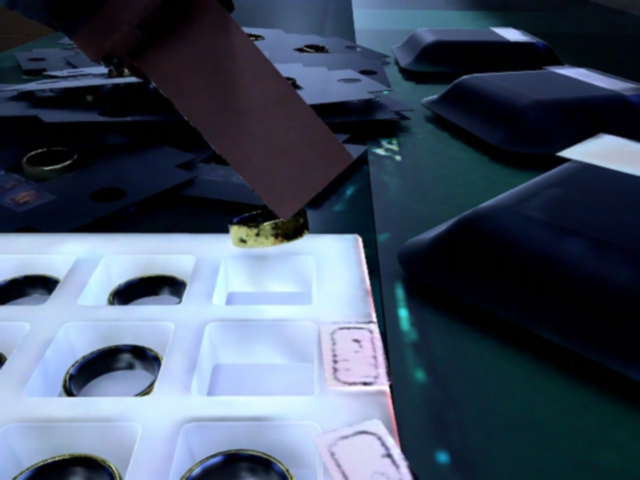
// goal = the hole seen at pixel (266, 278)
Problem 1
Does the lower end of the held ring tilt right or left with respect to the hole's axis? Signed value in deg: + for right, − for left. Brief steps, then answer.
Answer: Lower end at (271, 238)
10 mm back along its center line: (265, 206)
If it were straight, that would be at (270, 208)
The difference has a component of 4.5 px left
At about 3.42 px/mm, that's 4.5 / 3.42 = 1.3 mm
Its tail end leans asin(1.3 / 10) = 7° that way, so its lower end points right
Answer: 7
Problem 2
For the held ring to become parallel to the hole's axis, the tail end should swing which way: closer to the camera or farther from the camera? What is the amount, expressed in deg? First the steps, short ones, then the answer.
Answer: If it were straight, the held ring would be seen about 63° from end-on
It's seen about 79° from end-on
Its tail end leans 79 - 63 = 16° farther from the camera, so its lower end points closer to the camera
Answer: 16° closer
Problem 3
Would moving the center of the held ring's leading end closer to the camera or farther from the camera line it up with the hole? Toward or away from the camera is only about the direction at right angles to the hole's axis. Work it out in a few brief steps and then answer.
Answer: Lower end at (271, 238), hole at (266, 278)
Gap along the axis ≈ 5.9 mm
Pushed straight in, it lands at (271, 256)
Its miss has a component of 22.5 px farther from the camera
Scale that way ≈ 1.66 px/mm
Offset = 22.5 / 1.66 = 13.6 mm
Answer: Closer
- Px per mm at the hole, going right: 3.5
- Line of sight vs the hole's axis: 60°
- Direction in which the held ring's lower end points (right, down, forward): [0.14, 0.97, 0.21]
